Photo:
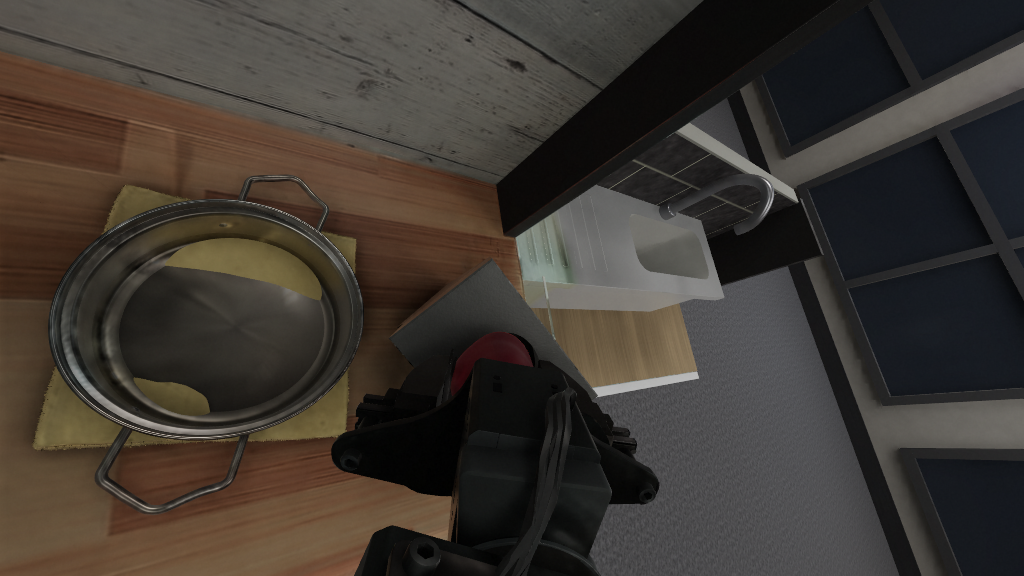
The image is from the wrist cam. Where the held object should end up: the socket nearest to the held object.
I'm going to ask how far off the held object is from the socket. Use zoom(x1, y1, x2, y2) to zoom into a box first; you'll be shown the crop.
zoom(380, 240, 580, 440)
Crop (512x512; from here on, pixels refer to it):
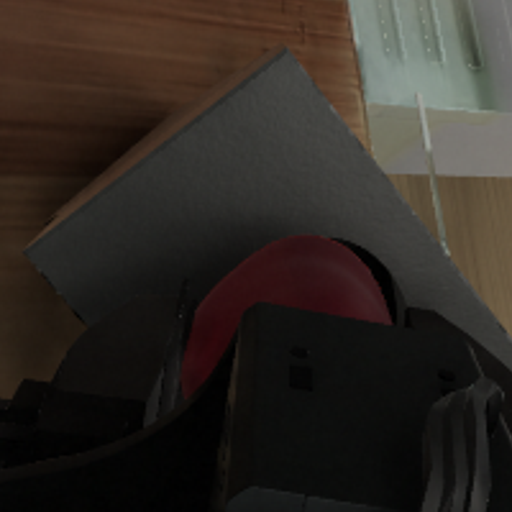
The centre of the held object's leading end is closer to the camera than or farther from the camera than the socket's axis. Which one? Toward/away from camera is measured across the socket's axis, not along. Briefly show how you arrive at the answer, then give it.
Leading end at [293, 342], socket at [312, 349]
Gap along the axis ≈ 2.2 mm
Pushed straight in, it lands at [293, 338]
Its miss has a component of 13.9 px closer to the camera
Scale that way ≈ 4.87 px/mm
Offset = 13.9 / 4.87 = 2.9 mm
Answer: closer
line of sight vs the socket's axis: 19°
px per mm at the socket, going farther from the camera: 4.9
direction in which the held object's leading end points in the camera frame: [-0.08, -0.09, 0.99]
